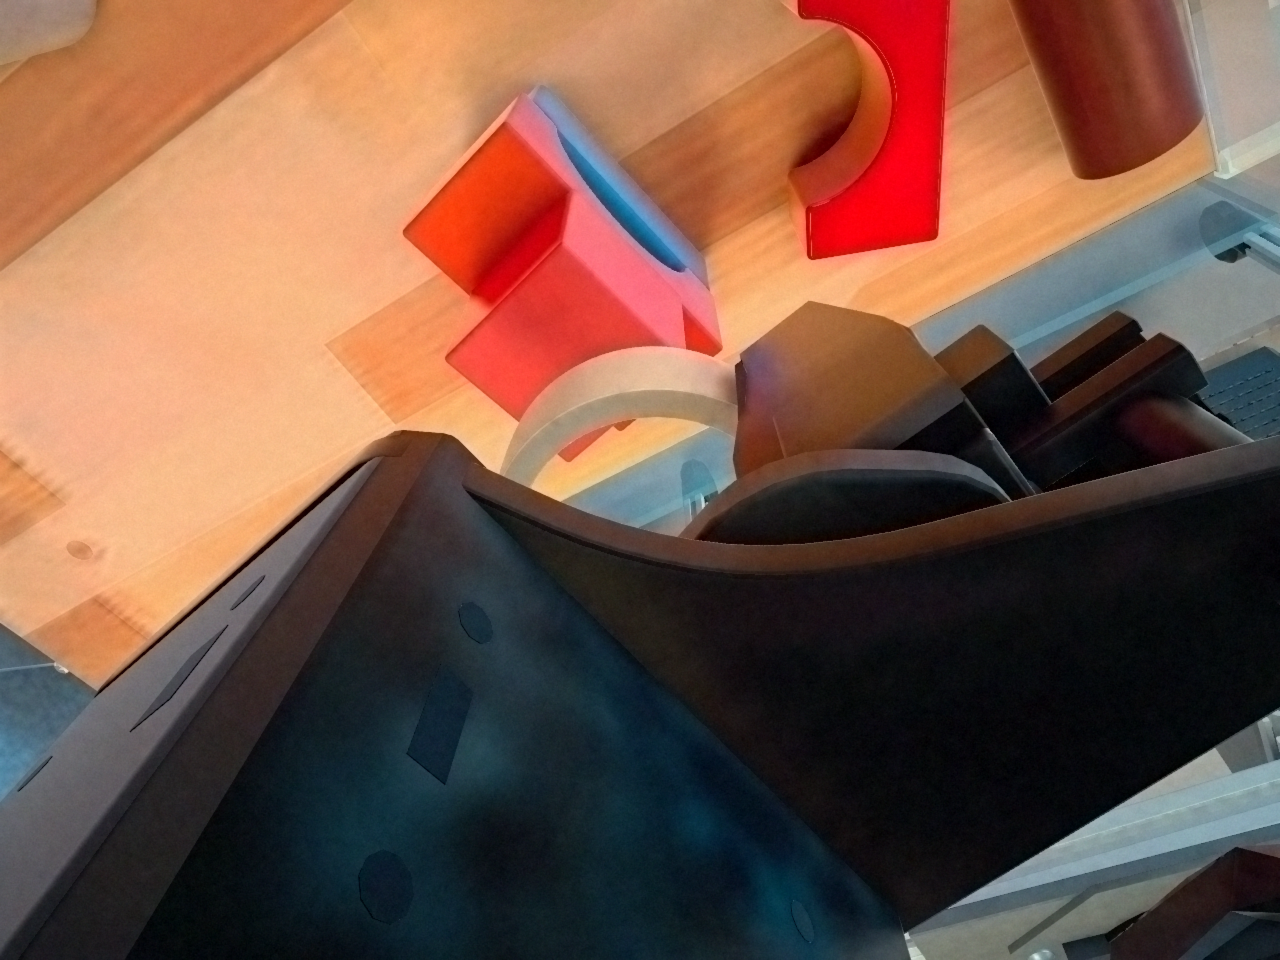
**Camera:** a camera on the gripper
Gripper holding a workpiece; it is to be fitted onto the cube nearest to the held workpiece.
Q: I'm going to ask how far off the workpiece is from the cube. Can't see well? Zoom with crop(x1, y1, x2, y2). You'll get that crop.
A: crop(280, 40, 930, 690)
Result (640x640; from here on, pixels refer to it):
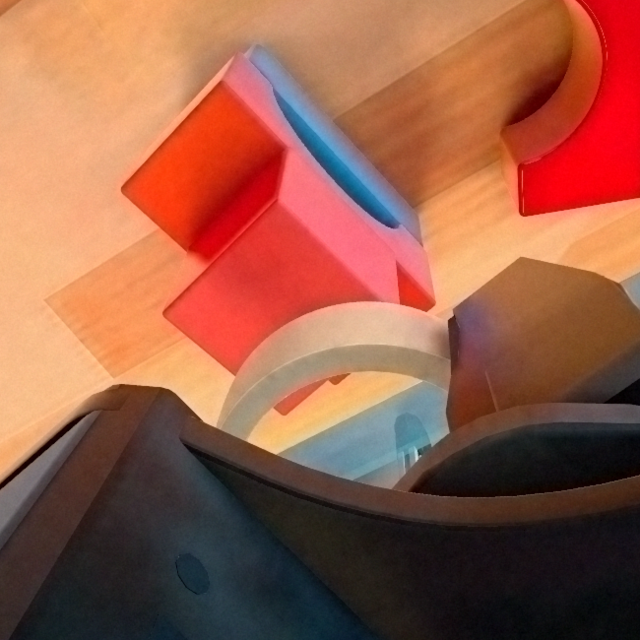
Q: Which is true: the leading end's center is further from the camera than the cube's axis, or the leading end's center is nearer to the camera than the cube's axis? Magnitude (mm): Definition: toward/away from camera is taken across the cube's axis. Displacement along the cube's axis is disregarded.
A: Further, 1.5 mm
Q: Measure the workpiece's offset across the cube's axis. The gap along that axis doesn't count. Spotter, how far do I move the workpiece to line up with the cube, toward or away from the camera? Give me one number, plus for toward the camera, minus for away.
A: +1.5 mm
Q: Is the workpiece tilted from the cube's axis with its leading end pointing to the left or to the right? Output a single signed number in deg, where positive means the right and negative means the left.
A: 1
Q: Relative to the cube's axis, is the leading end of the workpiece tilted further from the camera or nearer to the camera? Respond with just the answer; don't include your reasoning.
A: Further
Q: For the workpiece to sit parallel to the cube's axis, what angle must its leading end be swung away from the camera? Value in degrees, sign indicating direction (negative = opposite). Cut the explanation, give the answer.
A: -8
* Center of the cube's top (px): (280, 318)
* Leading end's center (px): (367, 440)
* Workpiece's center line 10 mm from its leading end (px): (368, 476)
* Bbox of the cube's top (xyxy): [157, 198, 403, 420]
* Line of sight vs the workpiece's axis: 28°
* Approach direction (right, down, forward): [0.00, -0.57, 0.82]
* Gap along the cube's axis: 32.3 mm
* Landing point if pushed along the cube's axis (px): (364, 331)
